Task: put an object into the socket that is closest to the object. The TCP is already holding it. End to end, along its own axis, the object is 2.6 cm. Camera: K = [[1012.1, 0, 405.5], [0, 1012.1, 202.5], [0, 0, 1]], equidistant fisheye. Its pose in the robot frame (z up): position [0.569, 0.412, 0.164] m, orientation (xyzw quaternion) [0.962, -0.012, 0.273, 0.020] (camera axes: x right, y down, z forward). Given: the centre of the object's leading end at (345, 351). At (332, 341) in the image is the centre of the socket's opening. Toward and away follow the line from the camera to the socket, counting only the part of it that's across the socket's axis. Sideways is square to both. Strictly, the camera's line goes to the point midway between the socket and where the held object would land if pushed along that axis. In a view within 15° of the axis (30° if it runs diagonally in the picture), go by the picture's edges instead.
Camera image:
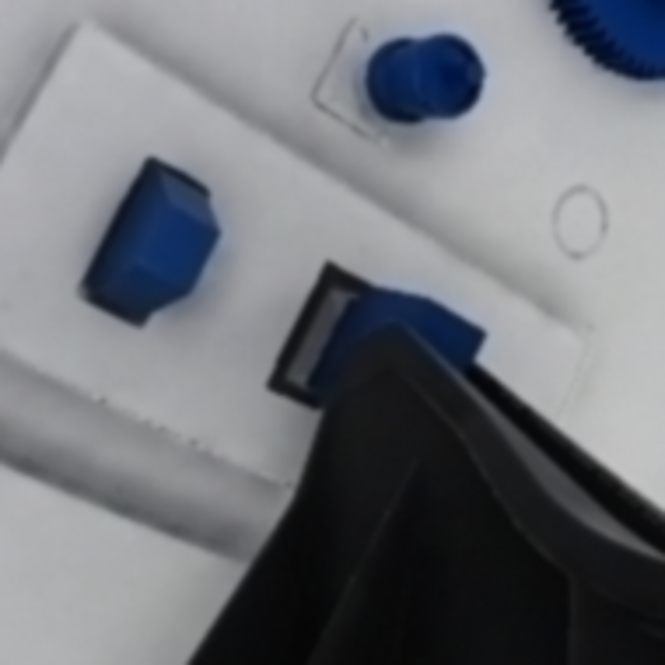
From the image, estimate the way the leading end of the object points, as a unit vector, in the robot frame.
[0.03, 0.00, -1.00]

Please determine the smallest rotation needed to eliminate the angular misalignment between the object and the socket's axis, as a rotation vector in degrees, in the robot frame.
[0, 2, 0]

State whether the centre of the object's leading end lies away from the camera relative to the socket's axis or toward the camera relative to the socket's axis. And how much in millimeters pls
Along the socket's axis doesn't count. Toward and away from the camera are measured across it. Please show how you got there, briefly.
Leading end at (345, 351), socket at (332, 341)
Gap along the axis ≈ 2.3 mm
Pushed straight in, it lands at (339, 349)
Its miss has a component of 8.9 px away from the camera
Scale that way ≈ 5.16 px/mm
Offset = 8.9 / 5.16 = 1.7 mm
Final answer: away, 1.7 mm

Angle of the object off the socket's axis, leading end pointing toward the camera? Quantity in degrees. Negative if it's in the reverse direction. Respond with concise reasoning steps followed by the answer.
If it were straight, the object would be seen about 30° from end-on
It's seen about 28° from end-on
Its back end leans 30 - 28 = 2° toward the camera, so its leading end points away from the camera
Final answer: -2
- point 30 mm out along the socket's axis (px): (429, 372)
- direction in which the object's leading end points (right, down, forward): [-0.50, -0.03, 0.87]
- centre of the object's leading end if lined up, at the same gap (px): (338, 344)
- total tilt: 2°
